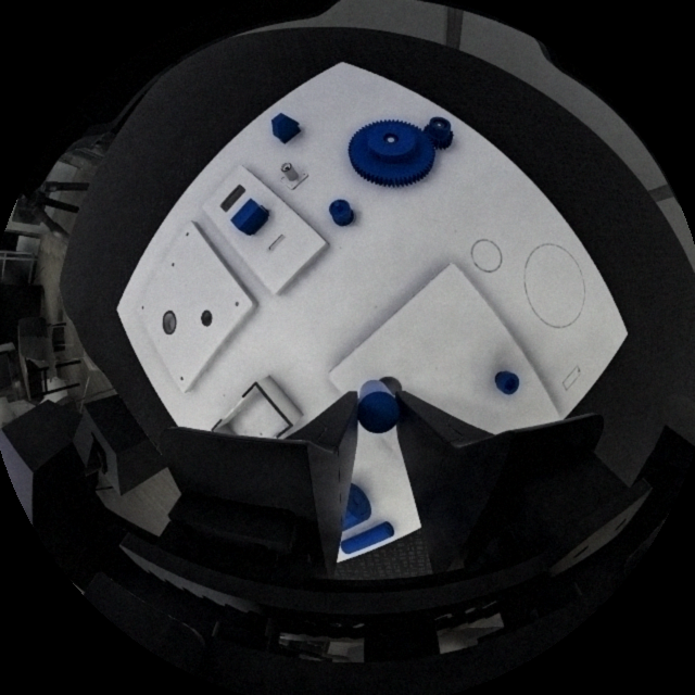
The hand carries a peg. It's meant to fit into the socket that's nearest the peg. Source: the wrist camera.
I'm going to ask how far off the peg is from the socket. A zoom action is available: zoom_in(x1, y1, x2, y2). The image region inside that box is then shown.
zoom_in(300, 360, 410, 470)
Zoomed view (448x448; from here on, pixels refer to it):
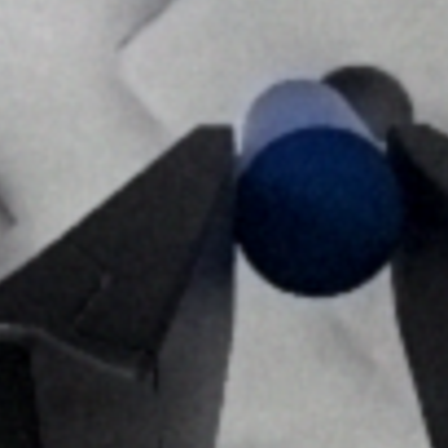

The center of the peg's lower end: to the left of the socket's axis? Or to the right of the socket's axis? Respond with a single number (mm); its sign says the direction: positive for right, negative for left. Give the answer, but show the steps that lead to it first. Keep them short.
Leading end at (299, 136), socket at (358, 120)
Gap along the axis ≈ 12.4 mm
Pushed straight in, it lands at (306, 113)
Its miss has a component of 52.5 px left
Scale that way ≈ 6.59 px/mm
Offset = 52.5 / 6.59 = 8.0 mm
So: -8.0

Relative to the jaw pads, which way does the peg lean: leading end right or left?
Right

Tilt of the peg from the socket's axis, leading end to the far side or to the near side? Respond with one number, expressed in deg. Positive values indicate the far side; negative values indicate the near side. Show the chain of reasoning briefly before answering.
Leading end at (299, 136)
30 mm back along its center line: (310, 176)
If it were straight, that would be at (279, 212)
The difference has a component of 39.4 px to the near side
At about 8.51 px/mm, that's 39.4 / 8.51 = 4.6 mm
Its tail end leans asin(4.6 / 30) = 9° that way, so its leading end points to the far side
So: 9

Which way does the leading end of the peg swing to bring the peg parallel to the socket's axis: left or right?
Right

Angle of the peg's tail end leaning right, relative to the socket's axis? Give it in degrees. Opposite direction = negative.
5

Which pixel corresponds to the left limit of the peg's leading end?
(242, 127)

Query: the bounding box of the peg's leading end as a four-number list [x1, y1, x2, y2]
[242, 78, 357, 193]

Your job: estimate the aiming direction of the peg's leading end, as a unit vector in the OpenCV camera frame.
[0.07, 0.04, 1.00]
